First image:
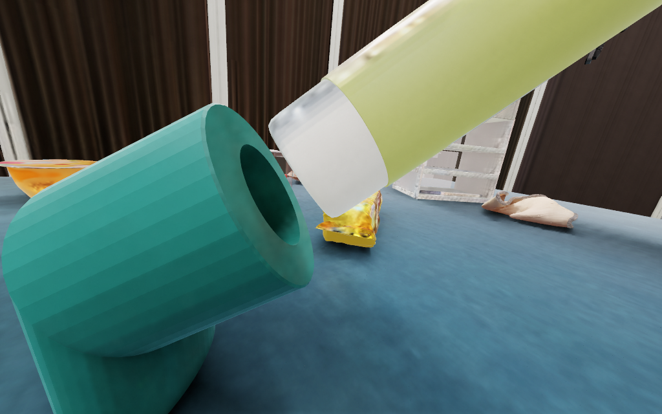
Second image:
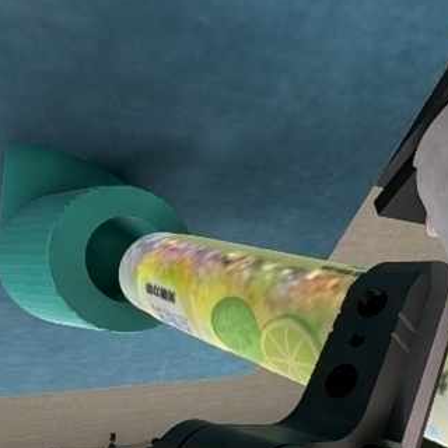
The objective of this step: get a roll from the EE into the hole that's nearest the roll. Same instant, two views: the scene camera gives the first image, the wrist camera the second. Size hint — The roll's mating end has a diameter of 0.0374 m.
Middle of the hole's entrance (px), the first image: (274, 195)
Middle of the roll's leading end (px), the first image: (301, 173)
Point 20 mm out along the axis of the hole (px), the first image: (325, 172)
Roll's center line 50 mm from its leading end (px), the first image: (435, 81)
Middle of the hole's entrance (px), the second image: (131, 260)
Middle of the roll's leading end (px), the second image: (160, 272)
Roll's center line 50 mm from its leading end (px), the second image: (222, 291)
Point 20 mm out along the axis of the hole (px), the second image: (157, 260)
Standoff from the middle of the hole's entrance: 1.30 cm
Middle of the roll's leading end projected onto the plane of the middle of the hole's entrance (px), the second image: (144, 272)
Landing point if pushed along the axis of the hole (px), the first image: (265, 190)

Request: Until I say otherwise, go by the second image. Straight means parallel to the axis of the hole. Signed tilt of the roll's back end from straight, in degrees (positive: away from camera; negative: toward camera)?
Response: -6°

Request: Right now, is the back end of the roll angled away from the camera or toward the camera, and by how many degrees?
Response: Toward the camera, 6 degrees

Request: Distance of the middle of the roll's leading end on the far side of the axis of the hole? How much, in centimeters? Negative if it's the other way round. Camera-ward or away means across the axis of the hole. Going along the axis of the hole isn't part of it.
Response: 0.55

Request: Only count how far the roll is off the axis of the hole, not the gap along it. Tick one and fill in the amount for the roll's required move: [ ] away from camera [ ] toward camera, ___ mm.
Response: Toward camera, 5.5 mm

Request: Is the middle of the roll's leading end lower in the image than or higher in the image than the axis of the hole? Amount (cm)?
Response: Lower, 0.54 cm

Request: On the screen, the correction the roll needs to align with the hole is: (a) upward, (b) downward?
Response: (a) upward

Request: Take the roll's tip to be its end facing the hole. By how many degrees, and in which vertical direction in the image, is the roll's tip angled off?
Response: 7° up
